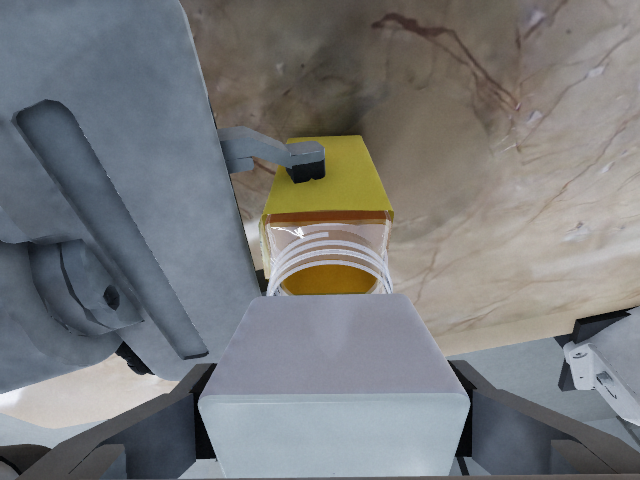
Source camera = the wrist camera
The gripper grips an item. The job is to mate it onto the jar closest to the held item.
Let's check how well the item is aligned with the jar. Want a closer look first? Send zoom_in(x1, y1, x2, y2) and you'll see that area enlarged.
zoom_in(120, 110, 490, 480)
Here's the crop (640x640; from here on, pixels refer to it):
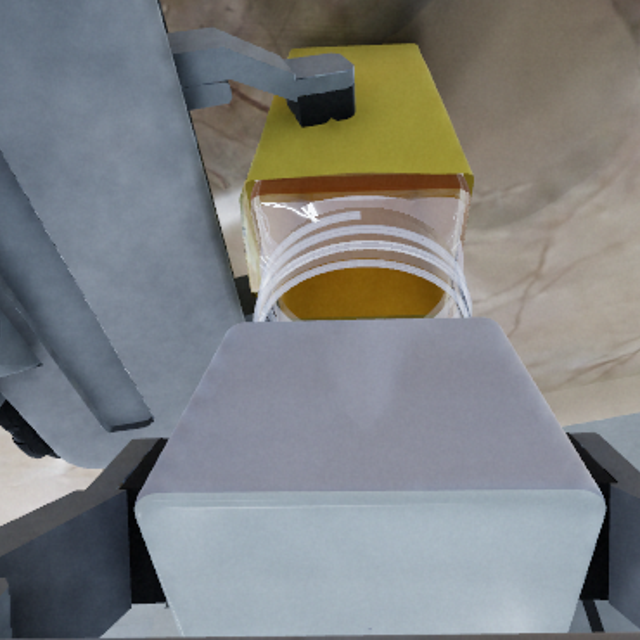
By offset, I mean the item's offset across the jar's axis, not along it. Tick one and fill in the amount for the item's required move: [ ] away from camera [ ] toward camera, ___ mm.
Toward camera, 6 mm
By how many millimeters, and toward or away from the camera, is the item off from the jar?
6 mm away from the camera.
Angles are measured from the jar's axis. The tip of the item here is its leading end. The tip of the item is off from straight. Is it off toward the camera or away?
away
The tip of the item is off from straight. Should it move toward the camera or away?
toward
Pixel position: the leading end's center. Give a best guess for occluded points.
(365, 420)
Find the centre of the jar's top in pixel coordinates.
(364, 341)
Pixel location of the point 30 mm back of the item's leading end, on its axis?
(369, 588)
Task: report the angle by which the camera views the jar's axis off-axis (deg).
52°
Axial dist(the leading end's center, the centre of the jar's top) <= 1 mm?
no
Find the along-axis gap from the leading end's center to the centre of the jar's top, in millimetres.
15 mm
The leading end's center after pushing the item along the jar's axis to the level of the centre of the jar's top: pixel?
(363, 358)
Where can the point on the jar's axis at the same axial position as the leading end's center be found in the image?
(366, 403)
